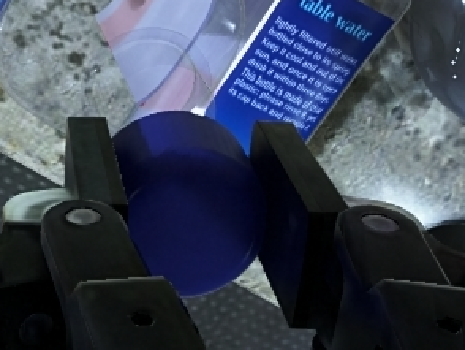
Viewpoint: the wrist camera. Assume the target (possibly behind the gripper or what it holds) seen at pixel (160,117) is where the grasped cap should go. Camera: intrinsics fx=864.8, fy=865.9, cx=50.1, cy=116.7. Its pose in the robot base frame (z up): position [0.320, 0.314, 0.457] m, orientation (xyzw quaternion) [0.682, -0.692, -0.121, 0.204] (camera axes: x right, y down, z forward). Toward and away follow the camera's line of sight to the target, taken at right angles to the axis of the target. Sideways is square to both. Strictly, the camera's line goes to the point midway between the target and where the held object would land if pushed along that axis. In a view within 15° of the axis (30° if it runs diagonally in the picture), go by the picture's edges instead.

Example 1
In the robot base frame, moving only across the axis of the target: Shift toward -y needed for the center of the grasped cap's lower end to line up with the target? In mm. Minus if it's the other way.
+3.7
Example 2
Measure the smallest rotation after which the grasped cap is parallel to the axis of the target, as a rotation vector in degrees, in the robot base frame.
[5, -3, 0]
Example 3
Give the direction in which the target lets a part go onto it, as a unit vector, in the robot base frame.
[0.00, 0.00, -1.00]
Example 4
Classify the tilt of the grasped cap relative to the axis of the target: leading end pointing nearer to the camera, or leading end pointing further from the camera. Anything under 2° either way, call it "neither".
further
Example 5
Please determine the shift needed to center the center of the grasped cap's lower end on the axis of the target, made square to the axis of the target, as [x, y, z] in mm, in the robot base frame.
[1.7, -3.7, 0.0]
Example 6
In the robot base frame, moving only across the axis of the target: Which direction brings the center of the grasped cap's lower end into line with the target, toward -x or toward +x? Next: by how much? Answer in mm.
1.7 mm +x
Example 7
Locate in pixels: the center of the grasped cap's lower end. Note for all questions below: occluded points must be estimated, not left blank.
(170, 182)
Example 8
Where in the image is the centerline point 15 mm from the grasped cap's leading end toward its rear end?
(183, 221)
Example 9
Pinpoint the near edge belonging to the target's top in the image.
(137, 71)
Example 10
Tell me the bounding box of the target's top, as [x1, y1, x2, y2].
[104, 65, 215, 166]
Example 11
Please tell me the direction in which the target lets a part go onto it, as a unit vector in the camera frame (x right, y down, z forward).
[-0.12, -0.45, 0.89]
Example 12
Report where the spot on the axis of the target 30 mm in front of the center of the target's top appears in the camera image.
(196, 186)
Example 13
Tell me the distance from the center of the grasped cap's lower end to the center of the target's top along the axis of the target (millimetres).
25.0
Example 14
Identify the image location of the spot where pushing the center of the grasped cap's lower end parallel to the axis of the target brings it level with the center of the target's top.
(143, 124)
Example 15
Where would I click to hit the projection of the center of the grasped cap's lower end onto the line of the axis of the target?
(189, 173)
